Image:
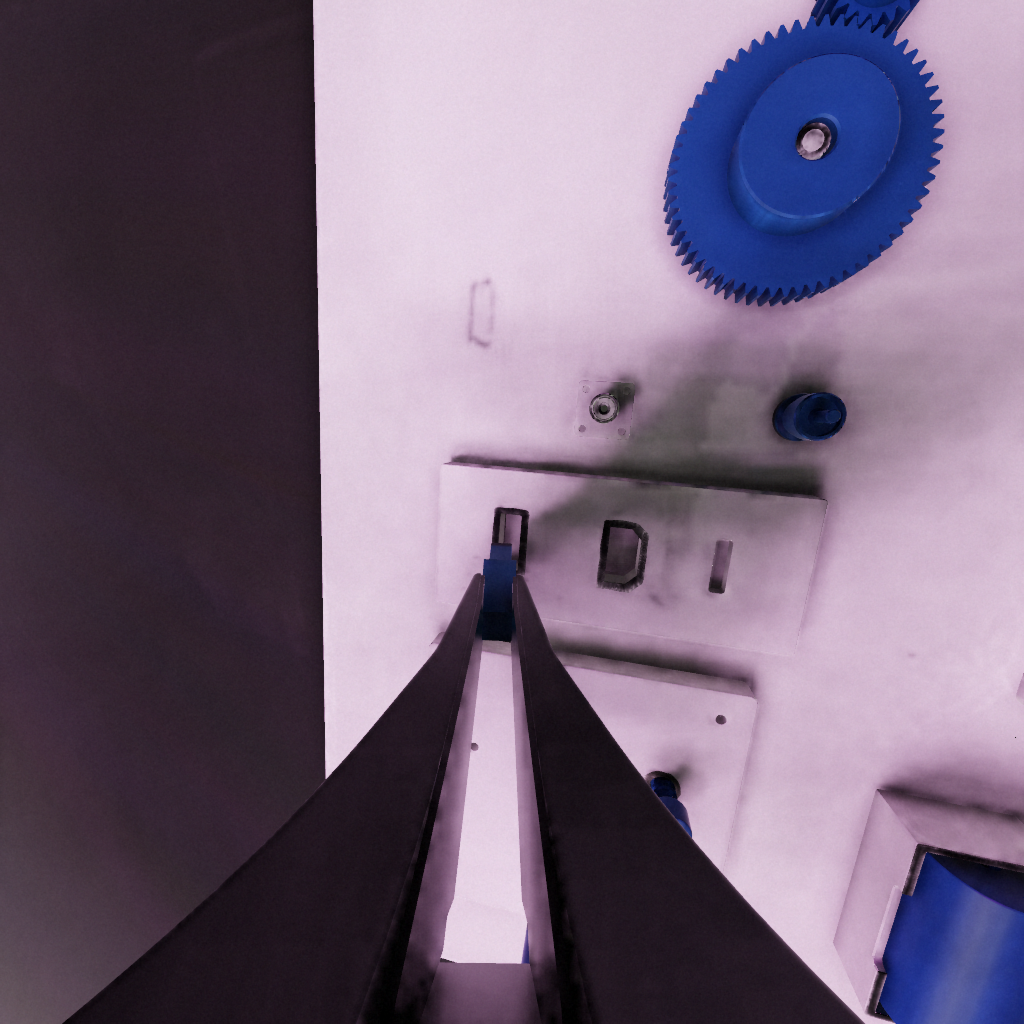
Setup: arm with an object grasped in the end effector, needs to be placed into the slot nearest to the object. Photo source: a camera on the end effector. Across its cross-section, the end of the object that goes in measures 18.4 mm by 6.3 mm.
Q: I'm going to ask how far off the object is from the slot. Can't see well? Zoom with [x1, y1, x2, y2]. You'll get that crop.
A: [370, 490, 540, 660]
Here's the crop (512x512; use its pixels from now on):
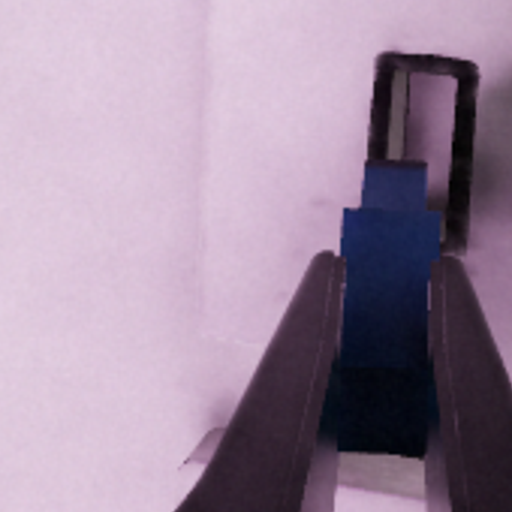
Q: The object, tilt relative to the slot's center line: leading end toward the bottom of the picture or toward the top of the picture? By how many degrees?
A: 16° up
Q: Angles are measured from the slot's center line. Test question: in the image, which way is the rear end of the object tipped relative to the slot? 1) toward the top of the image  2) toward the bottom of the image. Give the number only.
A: 2
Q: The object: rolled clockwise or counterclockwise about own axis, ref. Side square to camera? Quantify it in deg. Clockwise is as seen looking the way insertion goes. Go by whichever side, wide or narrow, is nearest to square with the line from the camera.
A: 2° counterclockwise
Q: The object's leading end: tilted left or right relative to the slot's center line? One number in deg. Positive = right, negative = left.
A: -10
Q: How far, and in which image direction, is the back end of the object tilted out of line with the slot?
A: 10° to the right
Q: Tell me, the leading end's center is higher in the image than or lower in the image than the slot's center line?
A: Lower
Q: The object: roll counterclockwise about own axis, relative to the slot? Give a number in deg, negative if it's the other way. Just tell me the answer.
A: 1
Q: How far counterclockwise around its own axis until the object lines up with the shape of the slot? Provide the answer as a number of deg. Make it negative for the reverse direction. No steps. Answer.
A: -1
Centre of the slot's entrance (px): (418, 158)
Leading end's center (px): (394, 235)
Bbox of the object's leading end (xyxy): [363, 158, 427, 307]
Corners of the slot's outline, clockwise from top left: (391, 68), (458, 76), (444, 246), (380, 237)
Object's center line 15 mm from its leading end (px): (388, 326)
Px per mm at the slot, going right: 8.9
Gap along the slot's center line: 10 mm
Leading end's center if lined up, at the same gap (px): (399, 182)
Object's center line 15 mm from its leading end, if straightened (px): (358, 285)
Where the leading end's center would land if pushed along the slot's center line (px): (413, 208)
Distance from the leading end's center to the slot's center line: 6 mm
